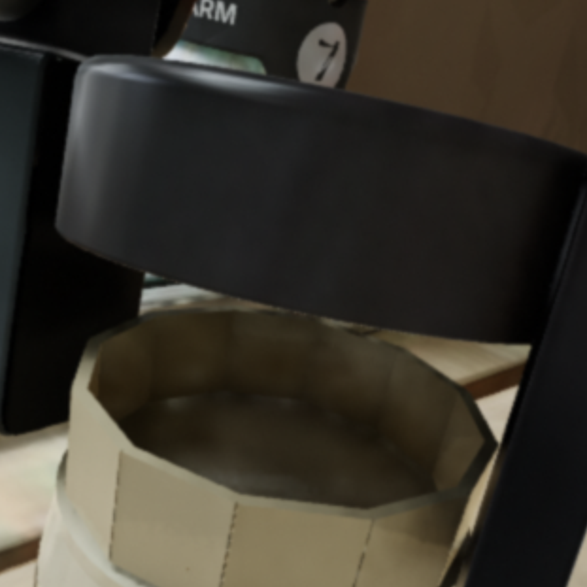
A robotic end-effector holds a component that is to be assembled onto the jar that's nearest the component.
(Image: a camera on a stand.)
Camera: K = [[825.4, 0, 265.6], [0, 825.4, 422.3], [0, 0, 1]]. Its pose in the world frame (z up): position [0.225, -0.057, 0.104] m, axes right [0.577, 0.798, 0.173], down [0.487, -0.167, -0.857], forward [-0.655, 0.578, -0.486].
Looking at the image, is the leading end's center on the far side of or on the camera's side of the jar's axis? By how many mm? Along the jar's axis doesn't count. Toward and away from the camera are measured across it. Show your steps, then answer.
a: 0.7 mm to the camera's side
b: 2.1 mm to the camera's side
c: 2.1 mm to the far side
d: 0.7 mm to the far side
Leading end at [311, 279], jar at [287, 390]
Gap along the axis ≈ 11.2 mm
Pushed straight on, it lands at [289, 381]
Its miss has a component of 9.0 px away from the camera
Scale that way ≈ 4.31 px/mm
Offset = 9.0 / 4.31 = 2.1 mm
So: c
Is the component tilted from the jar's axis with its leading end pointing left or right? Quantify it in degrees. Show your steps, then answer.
Leading end at [311, 279]
10 mm back along its center line: [335, 174]
If it were straight, that would be at [333, 176]
The difference has a component of 1.8 px right
At about 10.81 px/mm, that's 1.8 / 10.81 = 0.2 mm
Its top leans asin(0.2 / 10) = 1° that way, so its leading end points left
So: 1° left
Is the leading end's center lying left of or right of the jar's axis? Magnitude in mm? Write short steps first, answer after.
Leading end at [311, 279], jar at [287, 390]
Gap along the axis ≈ 11.2 mm
Pushed straight on, it lands at [289, 381]
Its miss has a component of 0.9 px right
Scale that way ≈ 9.74 px/mm
Offset = 0.9 / 9.74 = 0.1 mm
So: 0.1 mm right
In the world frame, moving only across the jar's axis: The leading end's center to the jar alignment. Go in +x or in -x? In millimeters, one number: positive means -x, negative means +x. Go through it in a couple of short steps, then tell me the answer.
Move right ≈ -0.1 mm, along [0.68, 0.74, 0.00]
Move away from the camera ≈ -2.1 mm, along [-0.74, 0.68, 0.00]
x: -0.1 × 0.68 + -2.1 × -0.74 = 1.5 mm
So: -1.5
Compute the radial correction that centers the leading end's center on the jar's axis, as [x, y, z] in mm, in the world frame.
[1.5, -1.5, 0.0]
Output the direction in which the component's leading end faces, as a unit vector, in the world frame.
[0.15, -0.16, -0.97]
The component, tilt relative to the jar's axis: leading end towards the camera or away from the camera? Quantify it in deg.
13° towards
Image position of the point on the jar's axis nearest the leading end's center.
[308, 286]
